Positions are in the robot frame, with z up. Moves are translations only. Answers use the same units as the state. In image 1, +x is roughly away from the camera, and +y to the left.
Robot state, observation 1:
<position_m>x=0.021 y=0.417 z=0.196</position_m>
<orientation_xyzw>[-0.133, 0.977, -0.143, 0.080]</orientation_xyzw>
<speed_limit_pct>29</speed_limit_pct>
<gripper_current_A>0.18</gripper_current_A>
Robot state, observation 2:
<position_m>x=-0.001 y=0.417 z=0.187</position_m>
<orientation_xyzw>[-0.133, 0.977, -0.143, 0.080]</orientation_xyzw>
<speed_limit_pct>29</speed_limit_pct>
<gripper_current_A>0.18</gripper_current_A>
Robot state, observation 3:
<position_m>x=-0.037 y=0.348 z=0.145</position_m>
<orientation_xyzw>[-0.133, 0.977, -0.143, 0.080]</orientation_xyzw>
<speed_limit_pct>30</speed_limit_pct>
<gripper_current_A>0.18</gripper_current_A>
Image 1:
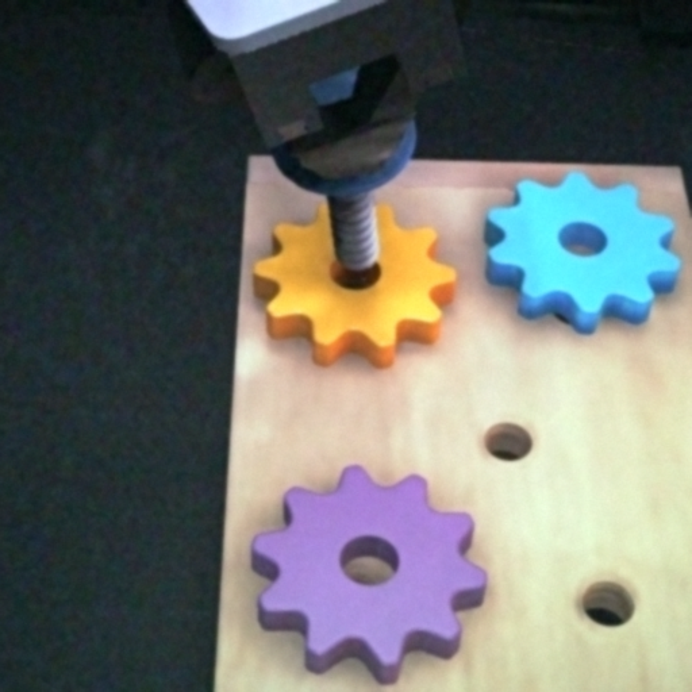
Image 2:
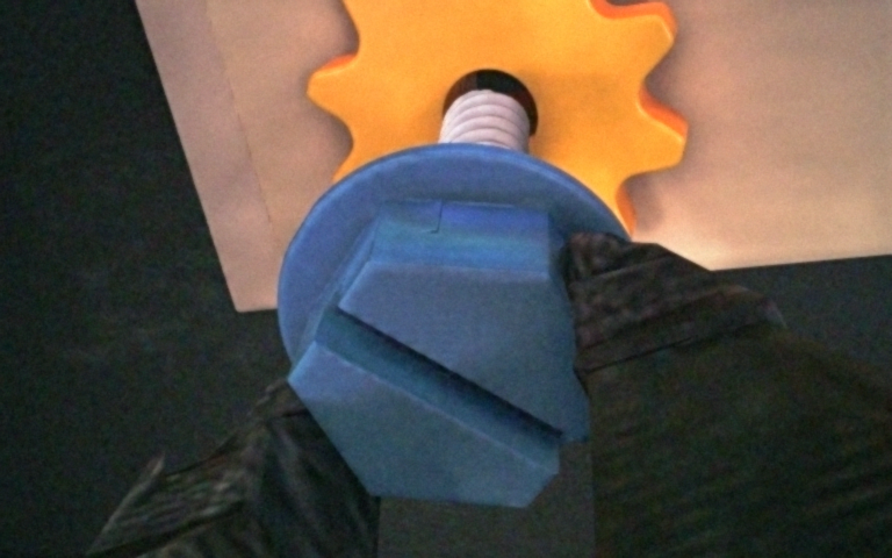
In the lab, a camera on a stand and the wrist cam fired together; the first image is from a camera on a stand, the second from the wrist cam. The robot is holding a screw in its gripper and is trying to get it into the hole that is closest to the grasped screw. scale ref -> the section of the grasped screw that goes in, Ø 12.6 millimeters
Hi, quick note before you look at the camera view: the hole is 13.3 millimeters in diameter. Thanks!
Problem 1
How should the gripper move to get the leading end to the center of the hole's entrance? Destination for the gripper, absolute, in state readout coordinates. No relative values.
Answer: x=-0.037 y=0.348 z=0.139
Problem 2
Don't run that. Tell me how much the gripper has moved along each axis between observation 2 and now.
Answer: x=-0.036 y=-0.069 z=-0.042
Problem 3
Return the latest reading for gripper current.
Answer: 0.18 A
